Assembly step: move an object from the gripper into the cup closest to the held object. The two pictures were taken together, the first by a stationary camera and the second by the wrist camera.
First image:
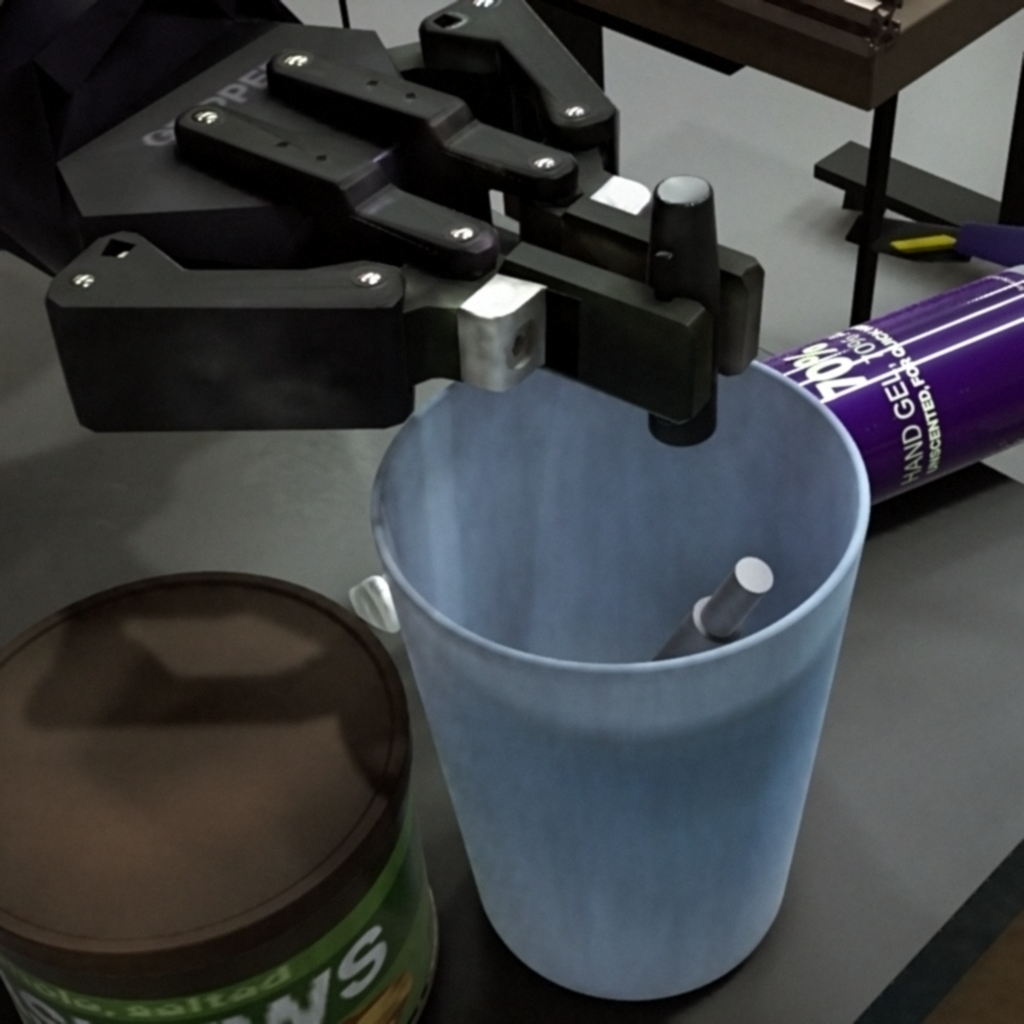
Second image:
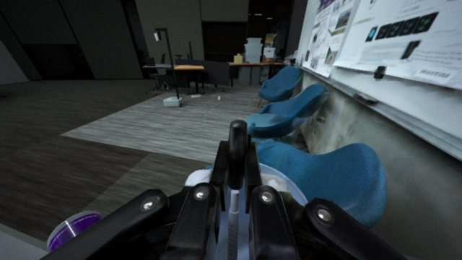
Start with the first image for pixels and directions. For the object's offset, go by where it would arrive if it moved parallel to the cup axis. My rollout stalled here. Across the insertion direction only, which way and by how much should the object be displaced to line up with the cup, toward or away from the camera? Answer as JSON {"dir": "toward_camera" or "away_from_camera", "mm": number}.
{"dir": "toward_camera", "mm": 3.2}
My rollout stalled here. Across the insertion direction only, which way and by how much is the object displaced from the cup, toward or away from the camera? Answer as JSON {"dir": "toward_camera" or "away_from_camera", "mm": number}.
{"dir": "away_from_camera", "mm": 3.2}
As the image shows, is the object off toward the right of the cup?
Yes
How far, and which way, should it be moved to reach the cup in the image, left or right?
11.9 mm left
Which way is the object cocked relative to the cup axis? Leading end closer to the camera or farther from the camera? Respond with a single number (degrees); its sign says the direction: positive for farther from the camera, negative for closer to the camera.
1
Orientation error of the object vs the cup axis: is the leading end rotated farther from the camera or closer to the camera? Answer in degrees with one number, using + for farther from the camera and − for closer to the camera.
1
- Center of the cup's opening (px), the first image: (617,485)
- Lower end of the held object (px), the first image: (682,425)
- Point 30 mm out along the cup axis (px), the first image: (613,354)
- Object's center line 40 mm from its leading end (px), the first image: (683,239)
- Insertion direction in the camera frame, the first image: [0.07, 0.73, 0.68]
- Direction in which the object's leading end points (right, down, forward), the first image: [0.07, 0.72, 0.69]
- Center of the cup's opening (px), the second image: (247,203)
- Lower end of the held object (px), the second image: (235,183)
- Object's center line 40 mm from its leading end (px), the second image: (237,137)
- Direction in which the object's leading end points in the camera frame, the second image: [-0.02, 0.87, 0.49]
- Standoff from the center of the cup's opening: 11.2 mm
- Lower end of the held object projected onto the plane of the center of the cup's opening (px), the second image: (235,192)
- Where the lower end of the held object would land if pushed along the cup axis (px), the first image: (682,472)
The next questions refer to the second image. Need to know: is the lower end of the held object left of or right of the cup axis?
Left
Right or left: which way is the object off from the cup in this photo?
It's off to the left.
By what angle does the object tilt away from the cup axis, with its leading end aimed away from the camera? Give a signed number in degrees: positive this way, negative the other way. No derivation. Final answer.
-1
